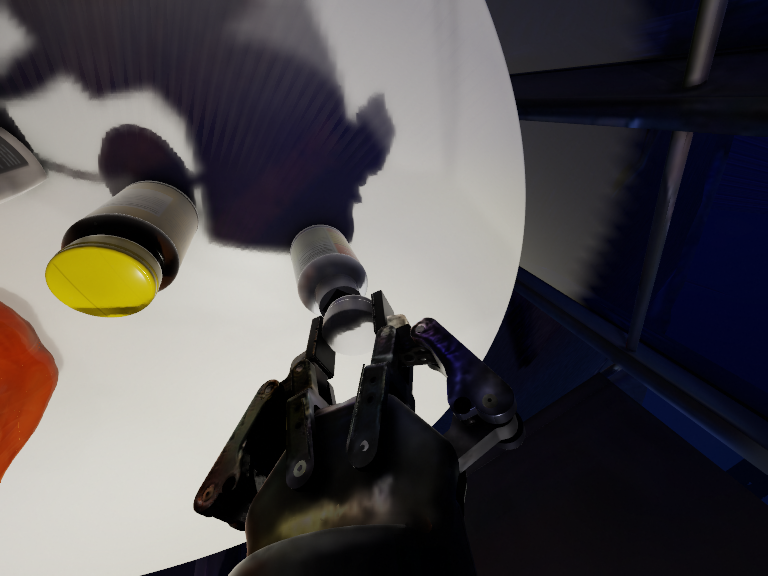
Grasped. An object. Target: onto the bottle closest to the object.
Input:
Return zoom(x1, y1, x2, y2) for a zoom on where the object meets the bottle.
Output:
zoom(300, 270, 400, 370)
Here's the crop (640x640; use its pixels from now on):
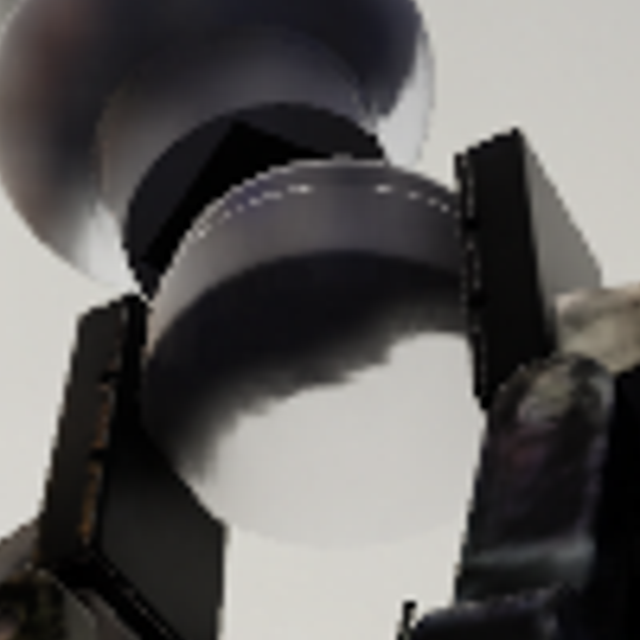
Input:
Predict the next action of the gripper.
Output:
Tilt the object's rear end 14.8° to the right and 4.3° away from the viewer, pivoting on its leading end. Shift the object 4.7 mm to the left and 1.4 mm away from the viewer. Then guide it straight on.
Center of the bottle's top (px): [264, 222]
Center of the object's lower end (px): [343, 300]
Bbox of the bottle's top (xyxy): [122, 103, 399, 333]
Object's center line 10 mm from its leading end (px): [343, 363]
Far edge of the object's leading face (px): [390, 423]
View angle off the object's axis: 38.7°
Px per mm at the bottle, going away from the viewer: 7.0
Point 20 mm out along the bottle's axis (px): [307, 330]
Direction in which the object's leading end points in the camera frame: [-0.08, -0.54, 0.83]
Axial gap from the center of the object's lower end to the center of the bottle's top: 19.5 mm
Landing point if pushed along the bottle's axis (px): [298, 197]
